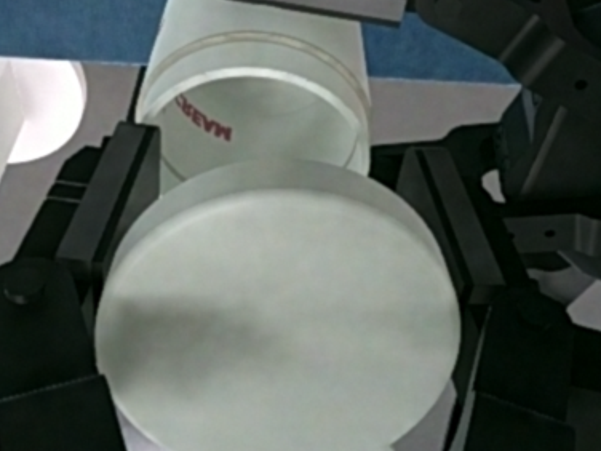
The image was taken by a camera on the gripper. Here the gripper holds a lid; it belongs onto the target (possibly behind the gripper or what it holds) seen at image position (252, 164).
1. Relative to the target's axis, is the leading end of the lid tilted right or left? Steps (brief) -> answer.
Leading end at (280, 307)
10 mm back along its center line: (281, 350)
If it were straight, that would be at (278, 362)
The difference has a component of 1.8 px right
At about 6.84 px/mm, that's 1.8 / 6.84 = 0.3 mm
Its back end leans asin(0.3 / 10) = 2° that way, so its leading end points left
=> left
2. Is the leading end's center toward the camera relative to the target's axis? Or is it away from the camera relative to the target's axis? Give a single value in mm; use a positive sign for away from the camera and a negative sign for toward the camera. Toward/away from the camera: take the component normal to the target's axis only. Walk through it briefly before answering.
Leading end at (280, 307), target at (252, 164)
Gap along the axis ≈ 36.2 mm
Pushed straight on, it lands at (285, 153)
Its miss has a component of 12.0 px toward the camera
Scale that way ≈ 3.86 px/mm
Offset = 12.0 / 3.86 = 3.1 mm
=> -3.1
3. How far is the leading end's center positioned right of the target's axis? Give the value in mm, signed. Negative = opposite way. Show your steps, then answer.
Leading end at (280, 307), target at (252, 164)
Gap along the axis ≈ 36.2 mm
Pushed straight on, it lands at (285, 153)
Its miss has a component of 31.8 px right
Scale that way ≈ 5.23 px/mm
Offset = 31.8 / 5.23 = 6.1 mm
=> 6.1
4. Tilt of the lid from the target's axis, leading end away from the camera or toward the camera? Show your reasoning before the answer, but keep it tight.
Leading end at (280, 307)
10 mm back along its center line: (281, 350)
If it were straight, that would be at (278, 362)
The difference has a component of 10.1 px toward the camera
At about 3.92 px/mm, that's 10.1 / 3.92 = 2.6 mm
Its back end leans asin(2.6 / 10) = 15° that way, so its leading end points away from the camera
=> away
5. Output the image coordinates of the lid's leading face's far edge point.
(272, 431)
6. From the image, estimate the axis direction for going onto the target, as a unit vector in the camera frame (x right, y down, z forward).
[-0.02, -0.67, 0.74]
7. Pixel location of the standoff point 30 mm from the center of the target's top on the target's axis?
(243, 287)
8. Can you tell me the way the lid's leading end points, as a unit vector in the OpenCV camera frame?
[-0.07, -0.46, 0.89]
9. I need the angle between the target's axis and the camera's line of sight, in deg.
43 deg
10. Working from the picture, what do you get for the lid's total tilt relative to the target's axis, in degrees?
15 deg
